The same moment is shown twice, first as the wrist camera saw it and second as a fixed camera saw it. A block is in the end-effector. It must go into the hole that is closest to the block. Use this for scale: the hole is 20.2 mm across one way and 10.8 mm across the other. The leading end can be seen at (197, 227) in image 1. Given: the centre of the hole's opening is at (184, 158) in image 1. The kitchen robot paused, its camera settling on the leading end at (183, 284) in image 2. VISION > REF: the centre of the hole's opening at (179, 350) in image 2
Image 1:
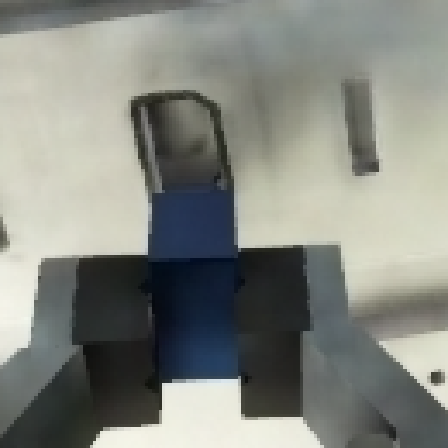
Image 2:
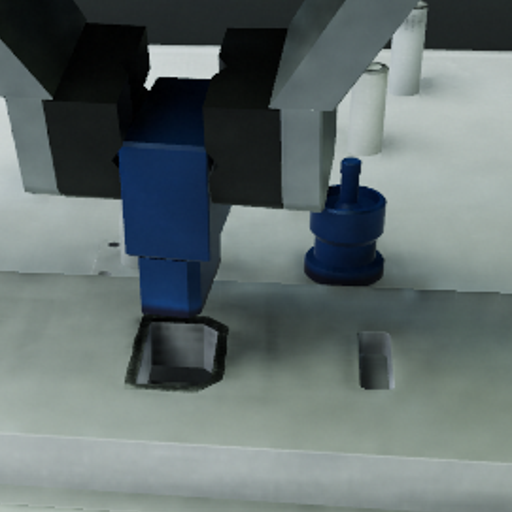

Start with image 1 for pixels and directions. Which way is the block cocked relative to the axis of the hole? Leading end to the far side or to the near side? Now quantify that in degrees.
7 degrees to the near side

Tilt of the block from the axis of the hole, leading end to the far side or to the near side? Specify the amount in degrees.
7 degrees to the near side

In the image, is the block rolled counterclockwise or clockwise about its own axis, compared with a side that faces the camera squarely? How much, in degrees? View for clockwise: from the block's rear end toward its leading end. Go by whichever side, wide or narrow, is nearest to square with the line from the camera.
3 degrees counterclockwise

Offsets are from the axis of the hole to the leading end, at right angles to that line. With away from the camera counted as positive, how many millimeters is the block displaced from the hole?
5.2 mm

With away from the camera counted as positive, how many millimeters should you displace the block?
-5.2 mm

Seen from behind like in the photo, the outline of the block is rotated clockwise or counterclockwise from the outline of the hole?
clockwise

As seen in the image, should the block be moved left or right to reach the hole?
Left

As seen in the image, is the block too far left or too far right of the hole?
Too far right
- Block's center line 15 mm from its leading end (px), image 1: (197, 287)
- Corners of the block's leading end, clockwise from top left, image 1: (167, 183), (222, 181), (225, 269), (173, 271)
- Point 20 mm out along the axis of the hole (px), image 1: (183, 214)
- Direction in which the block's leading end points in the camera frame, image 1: [-0.11, -0.54, 0.83]
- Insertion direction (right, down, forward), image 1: [-0.12, -0.44, 0.89]
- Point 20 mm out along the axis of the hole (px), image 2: (179, 229)
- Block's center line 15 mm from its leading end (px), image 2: (179, 191)
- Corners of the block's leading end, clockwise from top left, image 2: (168, 252), (222, 256), (199, 319), (141, 313)
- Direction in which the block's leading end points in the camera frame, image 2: [0.07, 0.81, 0.59]
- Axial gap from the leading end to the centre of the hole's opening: 14.1 mm
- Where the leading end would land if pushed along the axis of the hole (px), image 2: (182, 369)
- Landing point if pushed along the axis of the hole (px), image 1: (197, 188)
